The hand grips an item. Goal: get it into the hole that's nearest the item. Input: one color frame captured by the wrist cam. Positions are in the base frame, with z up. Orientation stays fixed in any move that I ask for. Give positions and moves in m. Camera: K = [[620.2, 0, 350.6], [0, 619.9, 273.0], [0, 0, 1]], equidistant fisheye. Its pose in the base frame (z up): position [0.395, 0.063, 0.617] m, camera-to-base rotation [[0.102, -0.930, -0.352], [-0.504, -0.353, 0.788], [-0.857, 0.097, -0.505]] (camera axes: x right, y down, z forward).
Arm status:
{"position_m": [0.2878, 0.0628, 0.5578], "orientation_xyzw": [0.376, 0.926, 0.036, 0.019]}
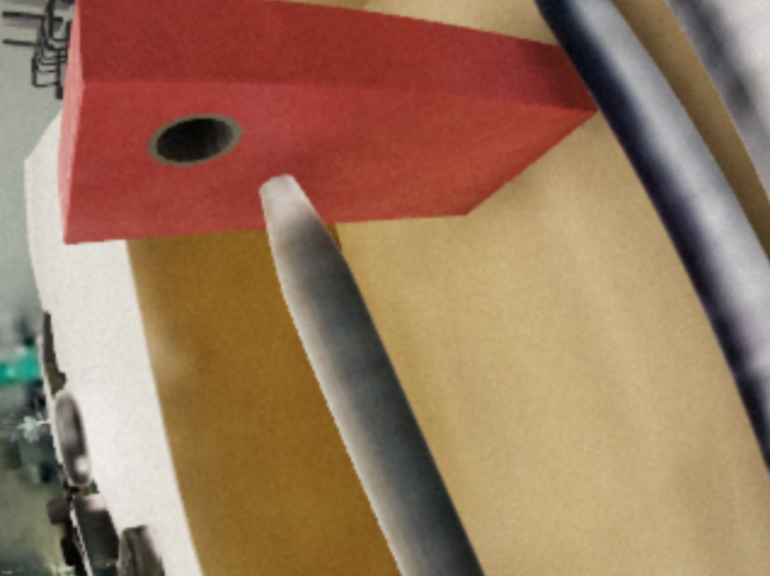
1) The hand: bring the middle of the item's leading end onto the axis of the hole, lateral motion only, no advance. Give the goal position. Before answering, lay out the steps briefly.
Now at [0.2878, 0.0628, 0.5578]
Move by [0.0054, -0.0058, 0.0149]
x: 0.2878 + 0.0054 = 0.2932
y: 0.0628 - 0.0058 = 0.0570
z: 0.5578 + 0.0149 = 0.5727
=> [0.2932, 0.0570, 0.5727]
